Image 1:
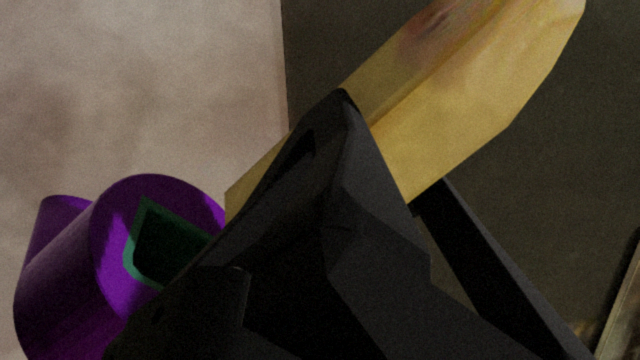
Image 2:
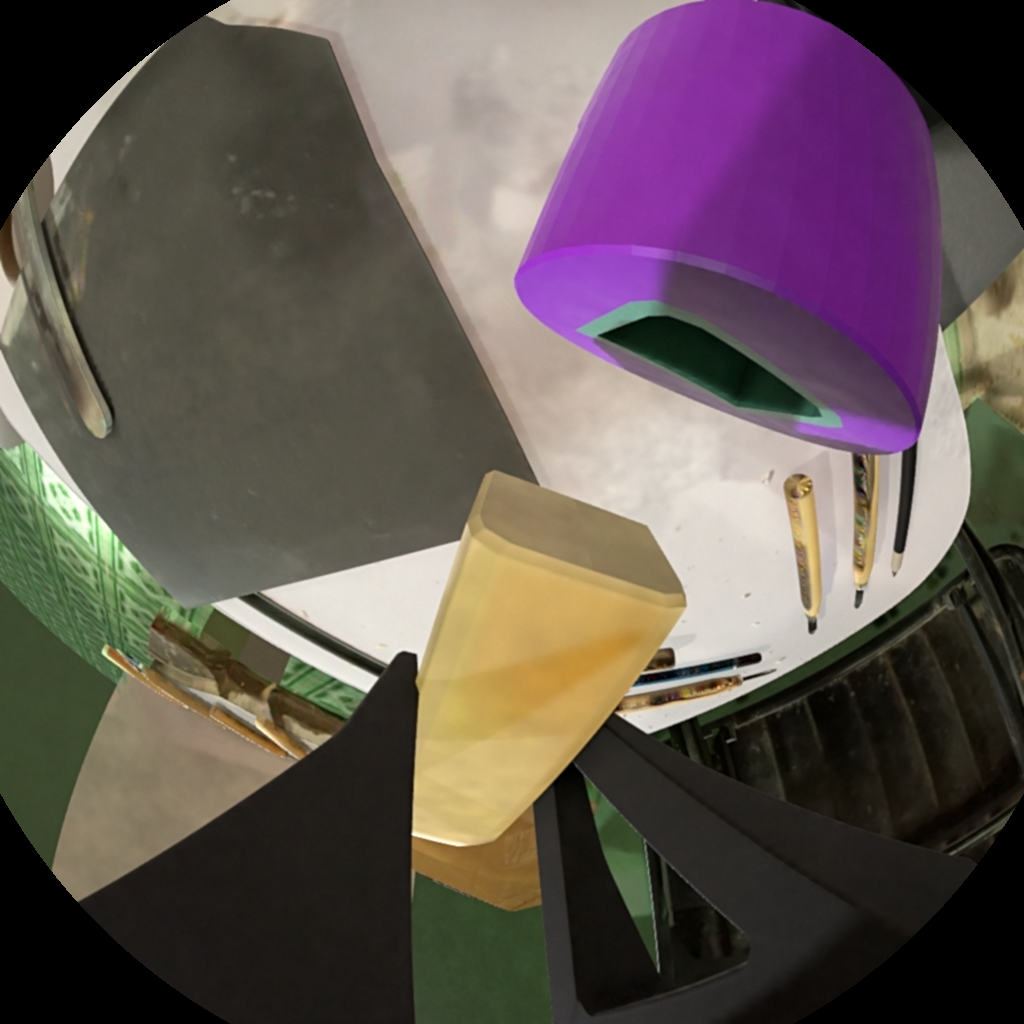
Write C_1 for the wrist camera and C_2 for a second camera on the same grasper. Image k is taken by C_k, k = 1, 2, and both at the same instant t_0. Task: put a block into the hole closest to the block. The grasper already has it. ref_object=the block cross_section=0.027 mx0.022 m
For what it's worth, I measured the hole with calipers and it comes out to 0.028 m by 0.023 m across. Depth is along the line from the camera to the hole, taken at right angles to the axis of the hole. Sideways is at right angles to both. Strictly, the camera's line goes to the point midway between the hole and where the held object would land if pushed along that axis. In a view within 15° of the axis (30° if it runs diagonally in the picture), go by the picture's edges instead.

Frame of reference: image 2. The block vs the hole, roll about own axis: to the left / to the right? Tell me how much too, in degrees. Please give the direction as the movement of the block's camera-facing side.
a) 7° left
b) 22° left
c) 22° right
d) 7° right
a
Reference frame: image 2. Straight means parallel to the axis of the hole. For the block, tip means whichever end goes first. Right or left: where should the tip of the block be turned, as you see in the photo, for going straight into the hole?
left
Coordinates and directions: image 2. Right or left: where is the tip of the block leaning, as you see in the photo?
right
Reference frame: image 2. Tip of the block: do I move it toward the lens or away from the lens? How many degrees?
Away from the lens, 7°
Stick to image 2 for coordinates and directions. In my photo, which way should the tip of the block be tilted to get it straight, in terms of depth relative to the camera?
Away from the camera
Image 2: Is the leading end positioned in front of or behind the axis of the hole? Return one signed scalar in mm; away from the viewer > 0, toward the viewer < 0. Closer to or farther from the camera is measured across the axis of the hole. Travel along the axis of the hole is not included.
-7.1
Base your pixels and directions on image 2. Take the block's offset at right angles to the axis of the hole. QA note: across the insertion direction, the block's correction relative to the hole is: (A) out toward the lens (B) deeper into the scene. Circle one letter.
B
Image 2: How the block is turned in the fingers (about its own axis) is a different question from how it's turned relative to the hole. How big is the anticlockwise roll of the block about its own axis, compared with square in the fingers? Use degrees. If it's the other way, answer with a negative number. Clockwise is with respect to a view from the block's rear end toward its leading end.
9
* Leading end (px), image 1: (262, 243)
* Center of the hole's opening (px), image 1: (179, 257)
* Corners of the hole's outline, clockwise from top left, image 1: (148, 204), (224, 248), (211, 311), (128, 267)
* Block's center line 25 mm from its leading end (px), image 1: (323, 191)
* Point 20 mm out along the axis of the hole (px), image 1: (220, 227)
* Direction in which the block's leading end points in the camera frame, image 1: [-0.67, 0.58, 0.47]
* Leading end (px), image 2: (582, 529)
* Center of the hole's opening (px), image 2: (712, 370)
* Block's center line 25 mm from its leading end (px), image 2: (513, 668)
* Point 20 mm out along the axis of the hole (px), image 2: (661, 506)
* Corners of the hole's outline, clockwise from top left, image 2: (596, 335), (667, 308), (835, 421), (735, 406)
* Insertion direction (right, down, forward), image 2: [0.33, -0.91, -0.24]
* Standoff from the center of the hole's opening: 25.7 mm
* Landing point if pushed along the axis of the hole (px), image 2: (656, 333)
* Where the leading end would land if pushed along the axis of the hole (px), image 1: (207, 280)
